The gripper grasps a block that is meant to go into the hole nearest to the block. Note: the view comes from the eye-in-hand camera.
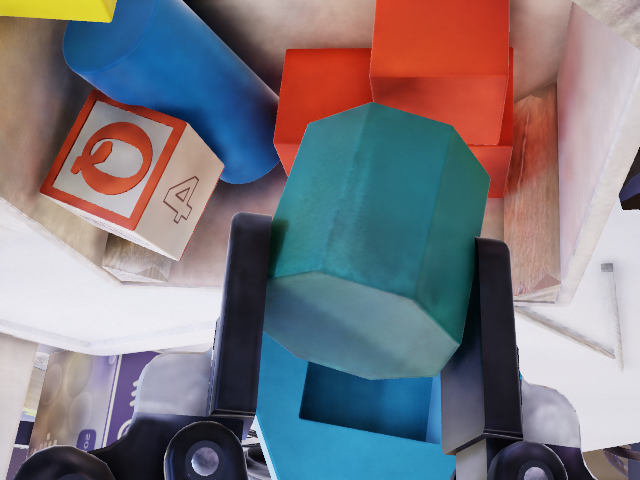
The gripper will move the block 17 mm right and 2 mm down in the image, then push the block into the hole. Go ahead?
Not yet. Tilt the block's rear end 3 degrees left and 10 degrees down in the image, pivoting on its leading end. Turn it 7 degrees counterclockwise, as seen from its rear end. Then make that move, and slide it straight in.
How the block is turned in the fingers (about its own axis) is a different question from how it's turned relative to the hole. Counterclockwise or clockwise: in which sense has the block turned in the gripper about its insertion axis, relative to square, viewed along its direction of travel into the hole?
Clockwise
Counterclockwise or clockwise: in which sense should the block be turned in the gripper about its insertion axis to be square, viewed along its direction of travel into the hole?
Counterclockwise
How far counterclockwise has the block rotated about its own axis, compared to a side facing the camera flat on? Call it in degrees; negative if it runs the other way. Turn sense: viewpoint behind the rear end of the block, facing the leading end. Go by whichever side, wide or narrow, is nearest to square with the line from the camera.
4
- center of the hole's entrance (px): (379, 361)
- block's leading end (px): (354, 290)
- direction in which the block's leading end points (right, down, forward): [-0.13, 0.51, 0.85]
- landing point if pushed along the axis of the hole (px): (326, 354)
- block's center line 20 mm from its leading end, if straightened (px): (367, 261)
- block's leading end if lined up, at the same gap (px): (428, 300)
